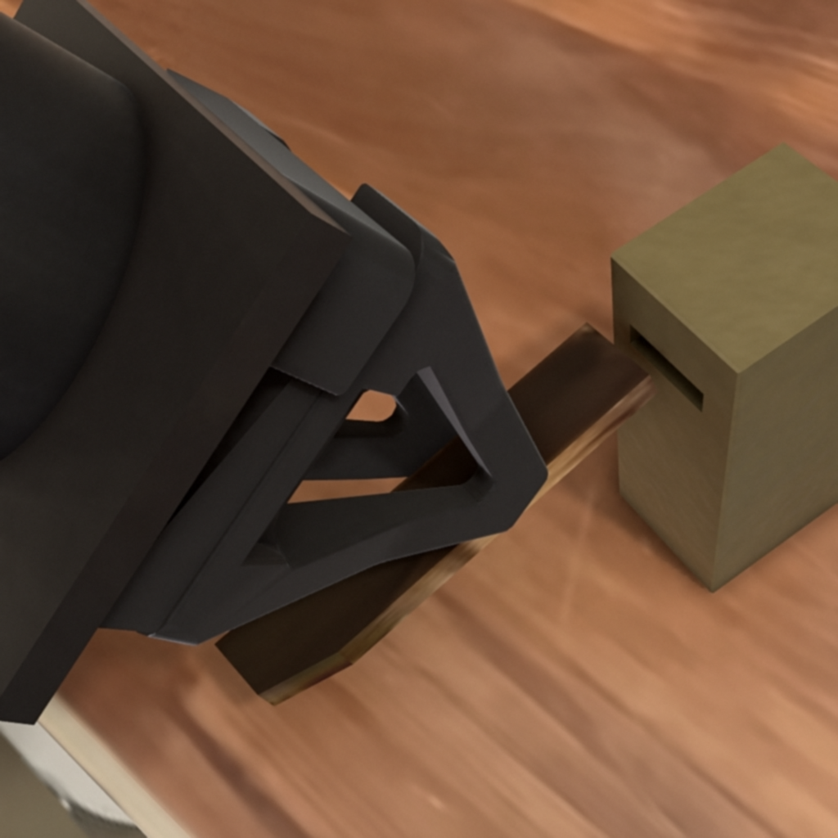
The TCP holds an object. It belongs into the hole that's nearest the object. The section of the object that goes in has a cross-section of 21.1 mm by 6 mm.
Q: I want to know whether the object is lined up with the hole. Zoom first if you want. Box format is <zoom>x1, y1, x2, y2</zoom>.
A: <zoom>270, 170, 770, 670</zoom>
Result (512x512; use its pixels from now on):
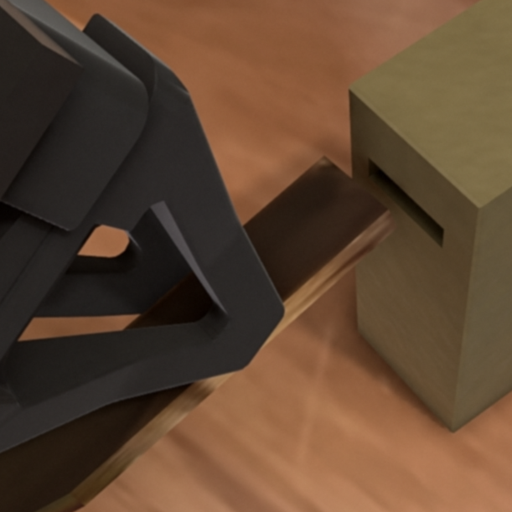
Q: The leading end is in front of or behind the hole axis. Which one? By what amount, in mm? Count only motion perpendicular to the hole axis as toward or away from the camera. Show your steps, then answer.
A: Leading end at (361, 189), hole at (404, 202)
Gap along the axis ≈ 4.6 mm
Pushed straight in, it lands at (380, 176)
Its miss has a component of 6.1 px away from the viewer
Scale that way ≈ 1.96 px/mm
Offset = 6.1 / 1.96 = 3.1 mm
=> 3.1 mm behind
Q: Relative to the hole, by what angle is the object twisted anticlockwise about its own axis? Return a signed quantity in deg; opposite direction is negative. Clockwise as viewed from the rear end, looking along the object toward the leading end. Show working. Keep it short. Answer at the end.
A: Across its leading end, its midline runs from (329, 164) to (395, 216)
Matched to the hole, that would run from (326, 158) to (397, 222)
So it's rolled about 12° anticlockwise
=> 12
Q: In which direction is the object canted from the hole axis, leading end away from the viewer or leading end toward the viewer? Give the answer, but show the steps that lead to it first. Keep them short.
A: If it were straight, the object would be seen about 69° from end-on
It's seen about 78° from end-on
Its rear end leans 78 - 69 = 9° away from the viewer, so its leading end points toward the viewer
=> toward
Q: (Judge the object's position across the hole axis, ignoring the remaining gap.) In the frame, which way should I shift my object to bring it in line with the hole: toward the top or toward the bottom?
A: bottom
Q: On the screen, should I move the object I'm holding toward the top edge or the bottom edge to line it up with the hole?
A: bottom
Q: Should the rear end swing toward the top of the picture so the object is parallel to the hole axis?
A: yes
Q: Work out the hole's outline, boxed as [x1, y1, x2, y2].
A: [368, 156, 444, 248]
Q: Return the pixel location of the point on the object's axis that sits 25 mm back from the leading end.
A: (264, 274)
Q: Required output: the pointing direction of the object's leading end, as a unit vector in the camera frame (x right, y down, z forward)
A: [0.76, -0.65, 0.04]
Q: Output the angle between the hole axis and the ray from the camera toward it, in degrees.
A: 68
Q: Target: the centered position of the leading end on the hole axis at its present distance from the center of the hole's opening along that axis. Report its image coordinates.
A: (385, 215)
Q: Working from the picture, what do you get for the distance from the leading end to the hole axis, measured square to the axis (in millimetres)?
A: 7.4
